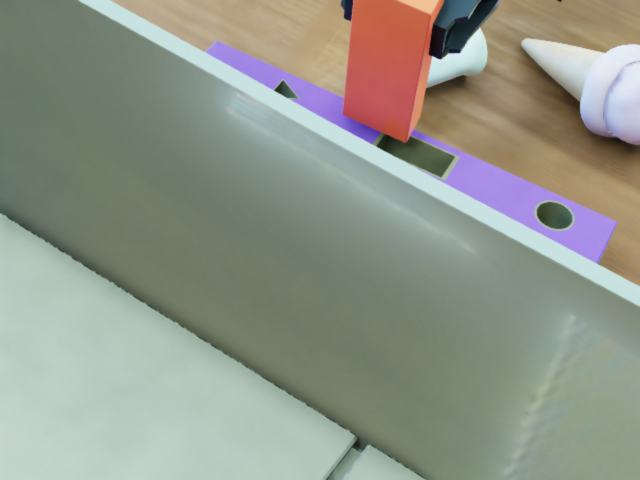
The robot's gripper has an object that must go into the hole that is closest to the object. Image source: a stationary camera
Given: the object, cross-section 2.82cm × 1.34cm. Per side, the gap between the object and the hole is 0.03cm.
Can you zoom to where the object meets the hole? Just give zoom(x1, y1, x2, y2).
zoom(200, 0, 470, 270)
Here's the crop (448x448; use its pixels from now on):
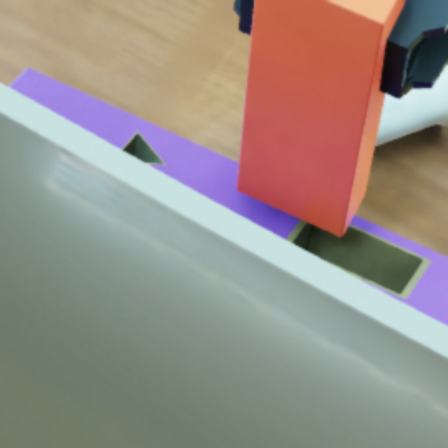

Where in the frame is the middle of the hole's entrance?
[357, 252]

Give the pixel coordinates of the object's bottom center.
[300, 193]

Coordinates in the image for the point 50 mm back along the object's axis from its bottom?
[318, 76]

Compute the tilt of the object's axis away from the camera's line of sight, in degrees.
31°

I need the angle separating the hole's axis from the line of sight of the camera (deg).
47°

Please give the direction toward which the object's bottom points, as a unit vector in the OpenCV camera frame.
[-0.03, 0.42, 0.91]

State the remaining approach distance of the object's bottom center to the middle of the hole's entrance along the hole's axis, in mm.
4.1 mm

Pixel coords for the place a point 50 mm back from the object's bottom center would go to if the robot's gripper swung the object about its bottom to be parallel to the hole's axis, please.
[339, 28]

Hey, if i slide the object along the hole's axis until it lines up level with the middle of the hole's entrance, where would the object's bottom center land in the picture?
[297, 205]

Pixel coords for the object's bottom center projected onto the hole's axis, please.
[360, 239]

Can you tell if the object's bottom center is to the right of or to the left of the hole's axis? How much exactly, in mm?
left, 16.6 mm

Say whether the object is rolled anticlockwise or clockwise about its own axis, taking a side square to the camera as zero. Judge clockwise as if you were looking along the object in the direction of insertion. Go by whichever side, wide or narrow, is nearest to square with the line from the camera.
clockwise

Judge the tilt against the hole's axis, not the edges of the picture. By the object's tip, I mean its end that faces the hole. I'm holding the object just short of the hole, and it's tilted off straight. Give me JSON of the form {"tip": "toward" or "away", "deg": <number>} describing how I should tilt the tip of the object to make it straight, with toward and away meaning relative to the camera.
{"tip": "toward", "deg": 18}

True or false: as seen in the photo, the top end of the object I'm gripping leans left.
True

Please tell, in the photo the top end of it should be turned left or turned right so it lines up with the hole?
right

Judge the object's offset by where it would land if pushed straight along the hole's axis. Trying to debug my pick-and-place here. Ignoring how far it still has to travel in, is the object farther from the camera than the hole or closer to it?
Farther

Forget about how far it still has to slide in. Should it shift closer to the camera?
Yes

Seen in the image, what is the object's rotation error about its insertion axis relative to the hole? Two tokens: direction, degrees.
anticlockwise 2
